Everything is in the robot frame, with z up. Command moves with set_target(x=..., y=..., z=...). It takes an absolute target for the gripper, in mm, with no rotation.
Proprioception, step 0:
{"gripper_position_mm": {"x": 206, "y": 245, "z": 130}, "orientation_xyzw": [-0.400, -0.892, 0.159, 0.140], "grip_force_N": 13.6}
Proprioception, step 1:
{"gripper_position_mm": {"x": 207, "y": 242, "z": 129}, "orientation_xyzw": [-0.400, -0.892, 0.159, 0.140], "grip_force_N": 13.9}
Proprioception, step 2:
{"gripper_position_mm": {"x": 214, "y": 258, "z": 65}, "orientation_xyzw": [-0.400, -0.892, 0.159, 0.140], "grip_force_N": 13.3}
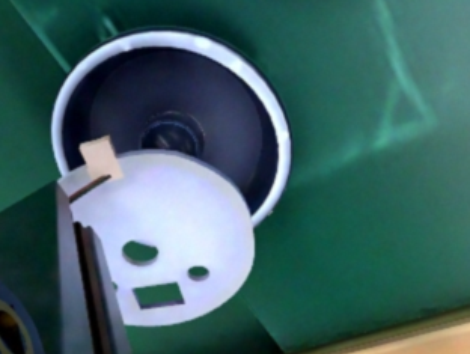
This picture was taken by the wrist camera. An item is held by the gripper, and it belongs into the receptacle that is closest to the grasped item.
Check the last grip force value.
13.3 N
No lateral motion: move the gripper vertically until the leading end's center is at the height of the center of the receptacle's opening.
set_target(x=214, y=258, z=34)
